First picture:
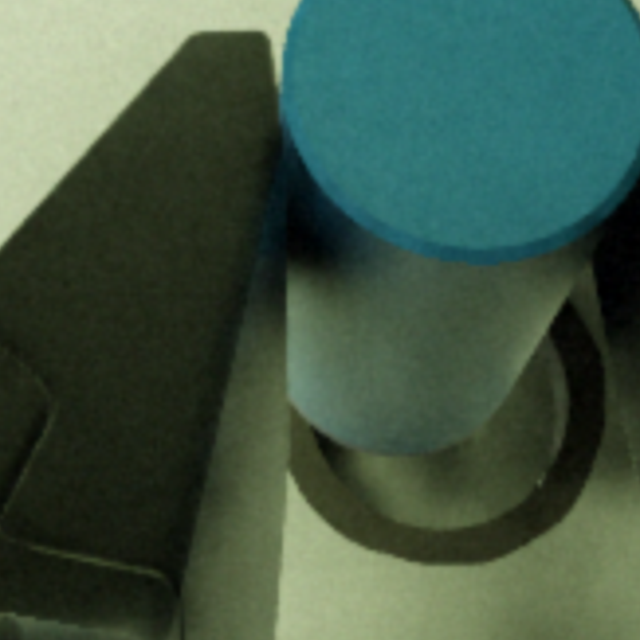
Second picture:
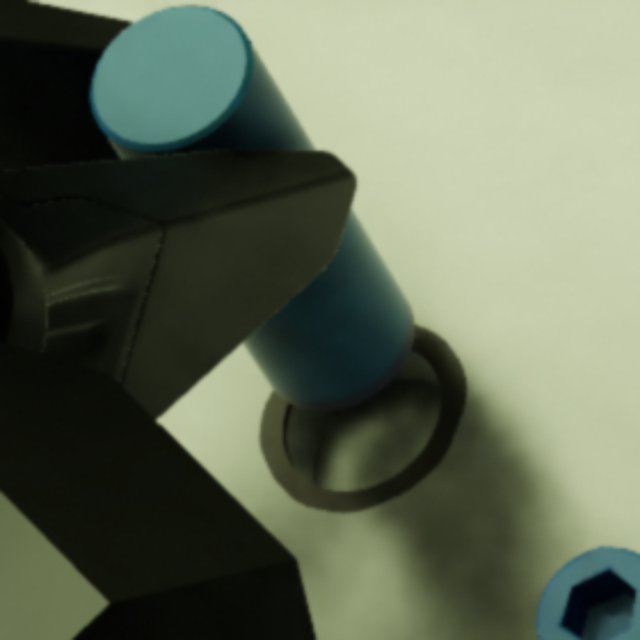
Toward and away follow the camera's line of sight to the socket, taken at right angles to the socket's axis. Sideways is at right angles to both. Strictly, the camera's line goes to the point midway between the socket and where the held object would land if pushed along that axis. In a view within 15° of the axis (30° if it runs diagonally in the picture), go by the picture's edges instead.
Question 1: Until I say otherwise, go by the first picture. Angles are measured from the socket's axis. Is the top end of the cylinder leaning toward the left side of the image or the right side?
Right side
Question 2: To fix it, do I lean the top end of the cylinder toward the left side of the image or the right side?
Left side
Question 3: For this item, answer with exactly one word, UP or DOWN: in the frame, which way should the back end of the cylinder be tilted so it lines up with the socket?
DOWN
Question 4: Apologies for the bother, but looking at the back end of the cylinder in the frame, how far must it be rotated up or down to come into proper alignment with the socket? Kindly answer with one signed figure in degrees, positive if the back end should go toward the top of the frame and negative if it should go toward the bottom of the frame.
-3.4°
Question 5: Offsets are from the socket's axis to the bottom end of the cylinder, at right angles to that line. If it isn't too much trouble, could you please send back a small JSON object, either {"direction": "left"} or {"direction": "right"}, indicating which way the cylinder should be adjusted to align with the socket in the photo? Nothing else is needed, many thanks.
{"direction": "right"}
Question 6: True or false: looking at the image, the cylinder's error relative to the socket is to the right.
False
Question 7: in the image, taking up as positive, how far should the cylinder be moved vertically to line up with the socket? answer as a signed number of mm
-3.1 mm
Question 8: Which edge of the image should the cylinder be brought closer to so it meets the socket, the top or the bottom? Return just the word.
bottom
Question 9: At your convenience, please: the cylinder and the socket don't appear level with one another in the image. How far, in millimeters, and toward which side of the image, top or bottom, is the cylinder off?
Toward the top, 3.1 mm
